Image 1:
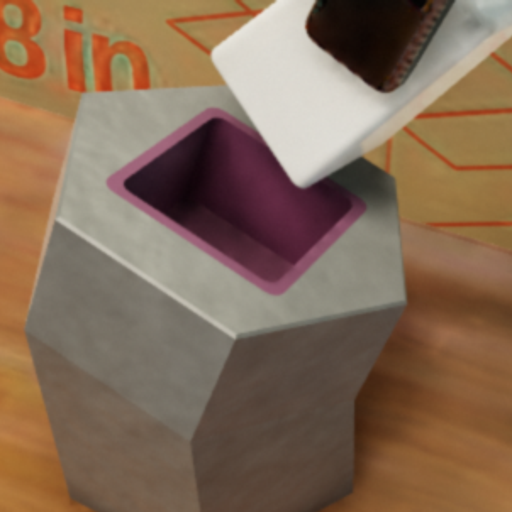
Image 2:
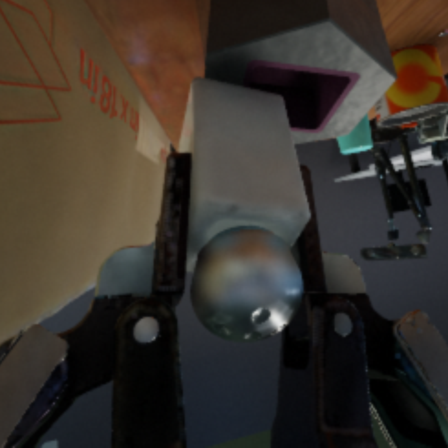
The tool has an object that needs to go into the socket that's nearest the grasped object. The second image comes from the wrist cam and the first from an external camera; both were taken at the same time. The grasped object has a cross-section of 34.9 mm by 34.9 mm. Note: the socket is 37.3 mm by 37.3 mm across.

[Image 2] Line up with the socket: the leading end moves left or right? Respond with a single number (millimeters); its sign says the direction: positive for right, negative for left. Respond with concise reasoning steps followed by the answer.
Leading end at (228, 123), socket at (290, 102)
Gap along the axis ≈ 10.5 mm
Pushed straight in, it lands at (229, 102)
Its miss has a component of 61.1 px left
Scale that way ≈ 2.42 px/mm
Offset = 61.1 / 2.42 = 25.2 mm
Answer: +25.2
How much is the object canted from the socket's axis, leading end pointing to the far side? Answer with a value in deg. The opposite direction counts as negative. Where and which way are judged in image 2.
+23
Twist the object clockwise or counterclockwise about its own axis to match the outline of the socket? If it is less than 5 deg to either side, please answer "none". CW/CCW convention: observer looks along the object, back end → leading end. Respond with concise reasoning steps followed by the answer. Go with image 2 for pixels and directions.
Across its leading end, its midline runs from (184, 115) to (269, 131)
Matched to the socket, that would run from (184, 120) to (271, 126)
So it's rolled about 8° clockwise
Answer: Counterclockwise
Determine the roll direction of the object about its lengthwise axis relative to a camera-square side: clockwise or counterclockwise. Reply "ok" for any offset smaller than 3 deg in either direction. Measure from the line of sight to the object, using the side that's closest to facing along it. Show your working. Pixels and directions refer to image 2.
Across its leading end, its midline runs from (184, 115) to (269, 131)
Square to the camera, that would run from (184, 128) to (272, 119)
So it's rolled about 20° clockwise
Answer: Clockwise
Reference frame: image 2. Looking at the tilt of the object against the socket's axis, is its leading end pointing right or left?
Left
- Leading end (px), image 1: (298, 101)
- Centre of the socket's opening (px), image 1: (243, 194)
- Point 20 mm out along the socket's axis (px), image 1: (272, 121)
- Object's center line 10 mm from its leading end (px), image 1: (327, 78)
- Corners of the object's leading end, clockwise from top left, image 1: (203, 54), (300, 16), (384, 143), (297, 193)
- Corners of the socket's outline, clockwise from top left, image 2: (254, 65), (353, 77), (317, 130), (239, 122)
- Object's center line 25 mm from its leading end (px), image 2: (233, 164)
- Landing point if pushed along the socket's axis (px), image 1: (284, 137)
